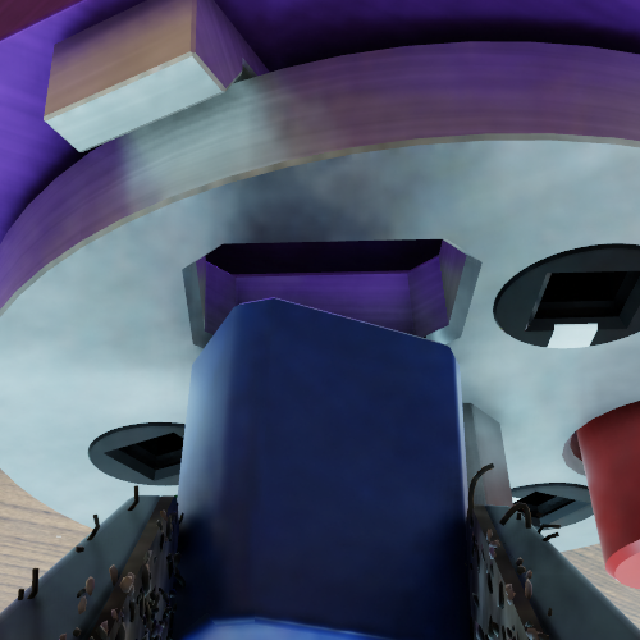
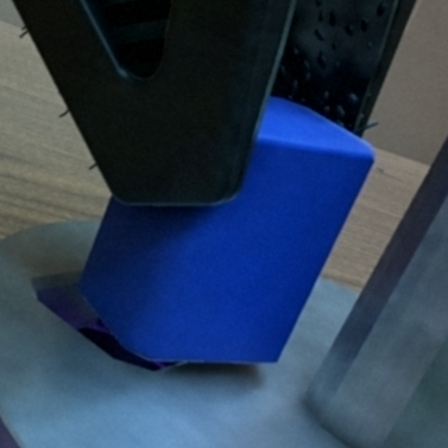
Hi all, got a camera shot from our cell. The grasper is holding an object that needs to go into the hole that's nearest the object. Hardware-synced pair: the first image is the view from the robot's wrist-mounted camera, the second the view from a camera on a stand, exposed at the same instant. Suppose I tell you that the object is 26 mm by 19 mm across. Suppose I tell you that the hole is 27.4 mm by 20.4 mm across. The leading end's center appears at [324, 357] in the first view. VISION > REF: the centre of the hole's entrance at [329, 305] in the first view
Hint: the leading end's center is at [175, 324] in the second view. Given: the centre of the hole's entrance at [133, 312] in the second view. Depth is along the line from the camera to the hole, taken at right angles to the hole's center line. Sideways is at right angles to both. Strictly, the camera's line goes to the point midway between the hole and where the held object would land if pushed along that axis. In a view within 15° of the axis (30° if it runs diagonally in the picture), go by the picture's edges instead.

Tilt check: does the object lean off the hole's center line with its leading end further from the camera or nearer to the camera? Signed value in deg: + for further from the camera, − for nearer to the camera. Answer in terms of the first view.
+1.0
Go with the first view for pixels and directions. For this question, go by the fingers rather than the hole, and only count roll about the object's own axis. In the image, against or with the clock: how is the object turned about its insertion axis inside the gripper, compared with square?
with the clock
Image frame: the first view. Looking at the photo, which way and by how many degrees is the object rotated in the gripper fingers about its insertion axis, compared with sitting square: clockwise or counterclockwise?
clockwise, 24.2°
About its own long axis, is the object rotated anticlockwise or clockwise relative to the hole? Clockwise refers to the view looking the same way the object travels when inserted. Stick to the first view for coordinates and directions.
Clockwise
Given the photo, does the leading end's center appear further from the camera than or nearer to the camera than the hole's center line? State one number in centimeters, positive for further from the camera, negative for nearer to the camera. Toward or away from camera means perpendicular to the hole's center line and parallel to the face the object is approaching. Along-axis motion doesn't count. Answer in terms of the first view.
+0.7
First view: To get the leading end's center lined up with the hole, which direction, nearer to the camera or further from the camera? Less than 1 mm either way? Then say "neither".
Nearer
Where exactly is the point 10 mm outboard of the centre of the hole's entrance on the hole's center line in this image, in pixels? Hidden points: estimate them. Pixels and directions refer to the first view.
[335, 390]
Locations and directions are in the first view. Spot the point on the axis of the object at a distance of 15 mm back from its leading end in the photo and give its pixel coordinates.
[322, 487]
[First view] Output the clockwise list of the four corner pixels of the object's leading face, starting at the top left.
[245, 283], [474, 345], [389, 418], [184, 369]
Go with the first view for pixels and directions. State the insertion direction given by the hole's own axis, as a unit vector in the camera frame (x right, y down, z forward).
[-0.04, -0.82, 0.56]
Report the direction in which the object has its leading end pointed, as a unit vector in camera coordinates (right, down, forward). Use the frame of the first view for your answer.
[0.04, -0.82, 0.58]
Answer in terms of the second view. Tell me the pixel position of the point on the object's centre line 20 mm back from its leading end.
[229, 197]
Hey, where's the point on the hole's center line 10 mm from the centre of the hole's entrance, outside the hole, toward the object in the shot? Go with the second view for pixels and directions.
[160, 253]
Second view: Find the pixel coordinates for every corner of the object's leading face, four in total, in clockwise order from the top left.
[65, 281], [212, 291], [291, 368], [130, 364]
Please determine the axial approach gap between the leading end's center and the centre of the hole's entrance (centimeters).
0.3
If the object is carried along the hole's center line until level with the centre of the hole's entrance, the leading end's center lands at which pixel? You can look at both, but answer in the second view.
[168, 339]
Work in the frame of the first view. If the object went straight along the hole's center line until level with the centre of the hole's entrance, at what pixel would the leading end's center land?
[323, 337]
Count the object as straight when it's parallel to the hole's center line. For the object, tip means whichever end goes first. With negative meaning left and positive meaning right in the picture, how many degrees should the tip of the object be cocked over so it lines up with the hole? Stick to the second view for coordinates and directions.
-2.3°
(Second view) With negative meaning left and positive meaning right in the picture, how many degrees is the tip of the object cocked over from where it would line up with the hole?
2.3°
